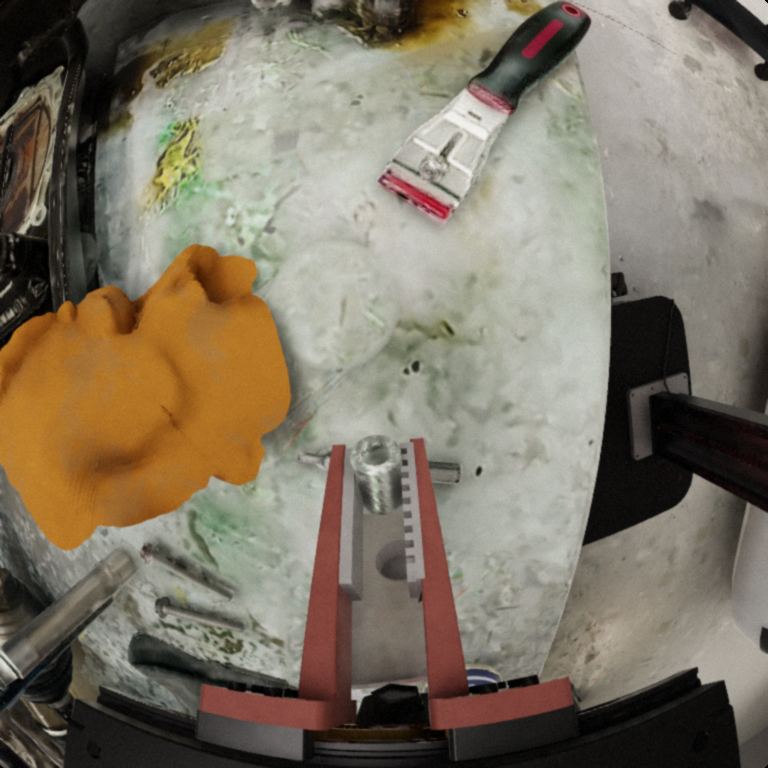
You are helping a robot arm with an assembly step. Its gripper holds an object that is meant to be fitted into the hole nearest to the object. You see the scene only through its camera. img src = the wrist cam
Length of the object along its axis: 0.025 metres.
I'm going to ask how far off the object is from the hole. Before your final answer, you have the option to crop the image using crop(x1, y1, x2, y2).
crop(270, 370, 520, 620)
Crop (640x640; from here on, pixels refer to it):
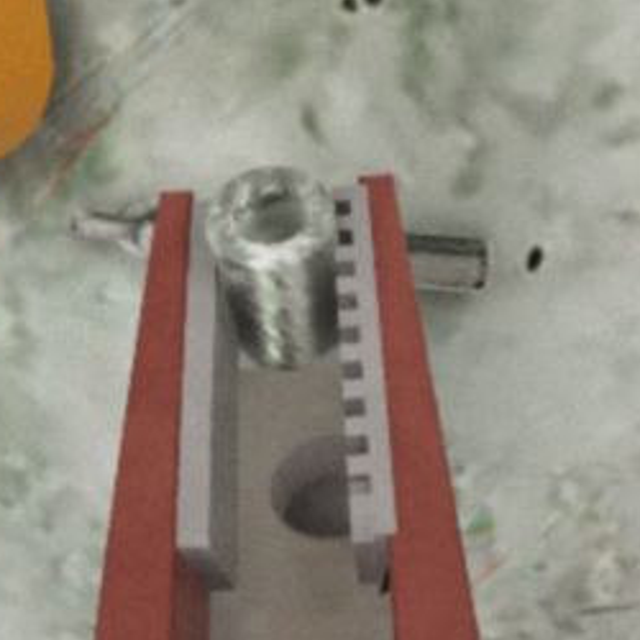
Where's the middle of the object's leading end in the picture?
[293, 329]
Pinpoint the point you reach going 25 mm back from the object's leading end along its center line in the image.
[269, 215]
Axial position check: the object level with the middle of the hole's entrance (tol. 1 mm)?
no
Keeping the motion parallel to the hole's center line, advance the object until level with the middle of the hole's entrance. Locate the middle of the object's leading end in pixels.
[321, 453]
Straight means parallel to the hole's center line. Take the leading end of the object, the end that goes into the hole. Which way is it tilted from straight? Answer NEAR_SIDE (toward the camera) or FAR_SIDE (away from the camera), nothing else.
FAR_SIDE
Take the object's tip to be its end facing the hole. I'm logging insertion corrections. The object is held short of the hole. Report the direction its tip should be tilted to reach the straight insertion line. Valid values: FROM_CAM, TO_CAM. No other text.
TO_CAM
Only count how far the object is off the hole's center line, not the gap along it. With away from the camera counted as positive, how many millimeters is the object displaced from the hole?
6.4 mm
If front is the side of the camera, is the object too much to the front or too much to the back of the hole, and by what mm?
Too much to the back, 6.4 mm.
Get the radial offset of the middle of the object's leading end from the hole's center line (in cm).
0.64 cm
